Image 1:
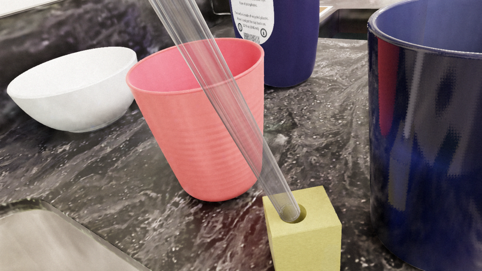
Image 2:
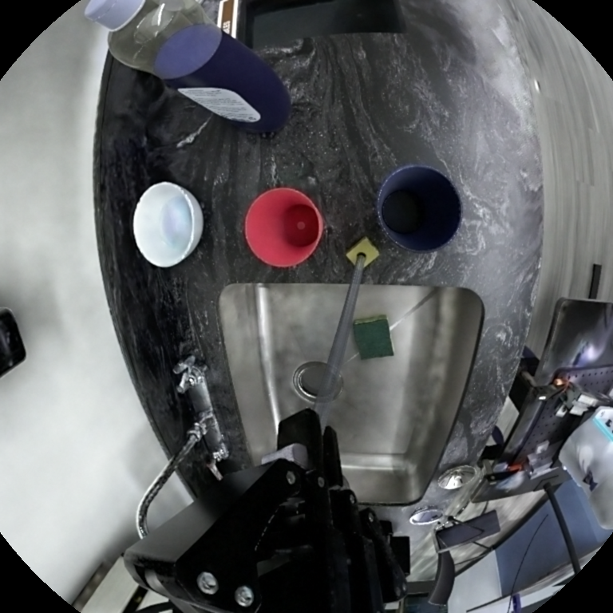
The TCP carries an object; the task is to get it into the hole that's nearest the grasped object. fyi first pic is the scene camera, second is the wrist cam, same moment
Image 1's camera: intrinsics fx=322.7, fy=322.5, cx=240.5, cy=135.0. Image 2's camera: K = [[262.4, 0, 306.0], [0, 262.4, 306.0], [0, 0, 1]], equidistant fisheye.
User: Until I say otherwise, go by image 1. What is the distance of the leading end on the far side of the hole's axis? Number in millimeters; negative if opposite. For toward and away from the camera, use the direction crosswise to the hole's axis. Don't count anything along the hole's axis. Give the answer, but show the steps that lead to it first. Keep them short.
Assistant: Leading end at [289, 212], hole at [292, 212]
Gap along the axis ≈ 1.5 mm
Pushed straight in, it lands at [290, 214]
Its miss has a component of 1.8 px to the near side
Scale that way ≈ 1.74 px/mm
Offset = 1.8 / 1.74 = 1.0 mm
So: -1.0
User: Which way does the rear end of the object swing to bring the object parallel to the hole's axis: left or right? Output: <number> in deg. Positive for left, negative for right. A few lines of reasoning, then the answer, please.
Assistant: Leading end at [289, 212]
50 mm back along its center line: [248, 138]
If it were straight, that would be at [280, 113]
The difference has a component of 33.0 px left
At about 2.93 px/mm, that's 33.0 / 2.93 = 11.3 mm
Its rear end leans asin(11.3 / 50) = 13° that way, so its leading end points right
So: -13
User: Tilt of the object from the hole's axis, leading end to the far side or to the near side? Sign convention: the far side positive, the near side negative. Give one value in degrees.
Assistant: 12
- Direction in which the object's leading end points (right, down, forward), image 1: [0.37, 0.65, 0.66]
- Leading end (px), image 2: [360, 259]
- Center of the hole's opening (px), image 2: [361, 257]
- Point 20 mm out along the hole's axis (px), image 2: [361, 260]
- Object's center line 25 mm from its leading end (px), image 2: [358, 269]
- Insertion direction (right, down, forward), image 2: [0.21, -0.32, 0.92]
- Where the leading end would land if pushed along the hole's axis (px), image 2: [360, 258]
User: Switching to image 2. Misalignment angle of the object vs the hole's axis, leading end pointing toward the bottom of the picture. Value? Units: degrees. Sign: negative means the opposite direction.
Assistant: -17
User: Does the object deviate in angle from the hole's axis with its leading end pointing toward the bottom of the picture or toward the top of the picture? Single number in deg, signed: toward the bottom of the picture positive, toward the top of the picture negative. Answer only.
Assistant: -17
